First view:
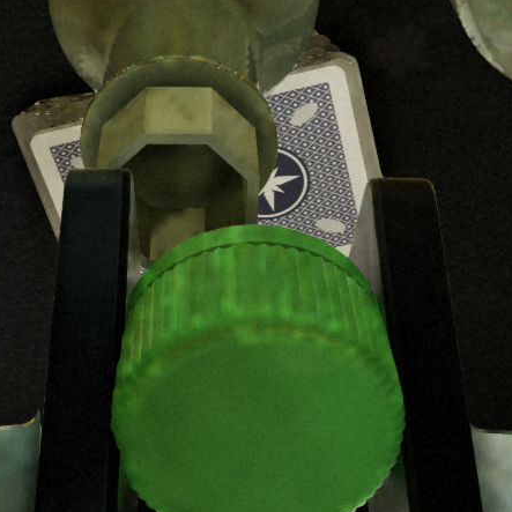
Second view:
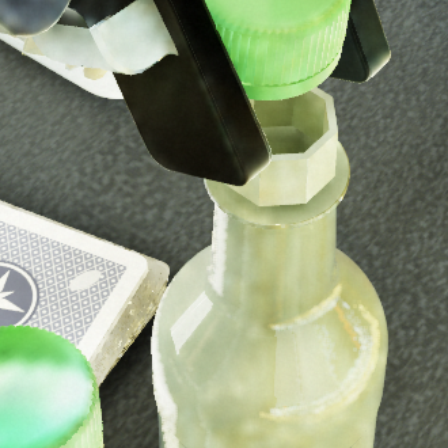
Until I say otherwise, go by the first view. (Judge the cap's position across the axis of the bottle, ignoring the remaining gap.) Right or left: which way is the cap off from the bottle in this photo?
It's off to the right.
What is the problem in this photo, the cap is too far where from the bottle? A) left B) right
B
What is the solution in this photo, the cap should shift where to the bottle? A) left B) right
A
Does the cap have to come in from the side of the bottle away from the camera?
No
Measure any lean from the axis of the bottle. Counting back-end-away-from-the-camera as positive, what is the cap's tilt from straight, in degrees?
-5 degrees
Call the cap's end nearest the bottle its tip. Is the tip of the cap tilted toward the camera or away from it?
away
